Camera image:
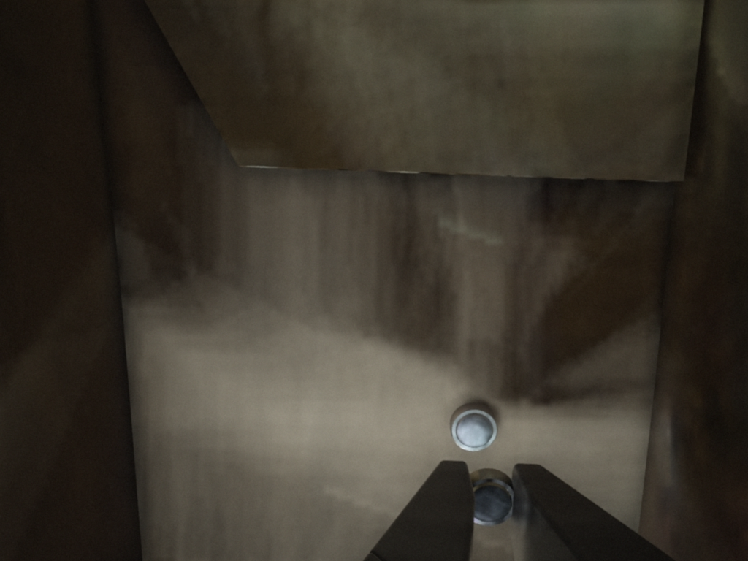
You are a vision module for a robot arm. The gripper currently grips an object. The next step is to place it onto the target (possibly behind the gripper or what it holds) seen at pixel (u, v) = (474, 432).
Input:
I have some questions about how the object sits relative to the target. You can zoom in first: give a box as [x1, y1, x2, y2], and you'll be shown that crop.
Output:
[420, 370, 590, 540]
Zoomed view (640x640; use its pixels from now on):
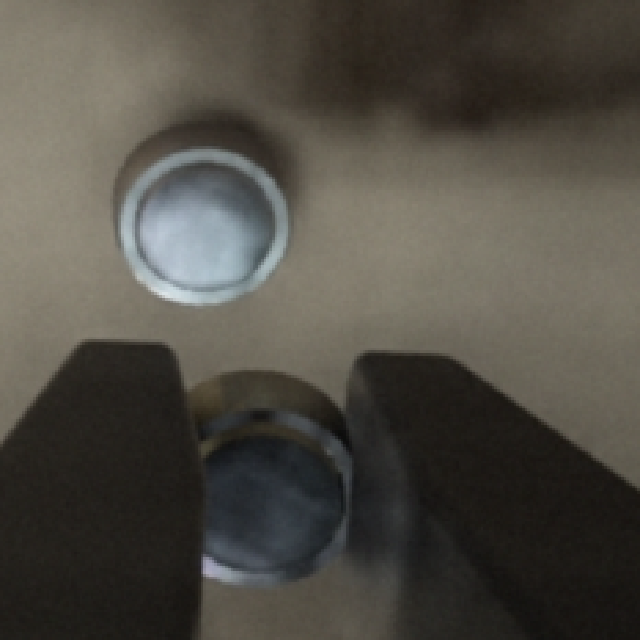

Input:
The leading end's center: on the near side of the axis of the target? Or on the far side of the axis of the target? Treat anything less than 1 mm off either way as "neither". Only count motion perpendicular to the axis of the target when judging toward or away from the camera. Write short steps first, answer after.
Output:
Leading end at [253, 458], target at [205, 232]
Gap along the axis ≈ 17.3 mm
Pushed straight on, it lands at [211, 267]
Its miss has a component of 35.2 px to the far side
Scale that way ≈ 18.9 px/mm
Offset = 35.2 / 18.9 = 1.9 mm
=> Far side

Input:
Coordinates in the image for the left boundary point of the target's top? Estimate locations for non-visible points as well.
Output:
[118, 250]

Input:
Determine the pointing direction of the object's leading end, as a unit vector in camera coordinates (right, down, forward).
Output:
[0.06, -0.24, 0.97]
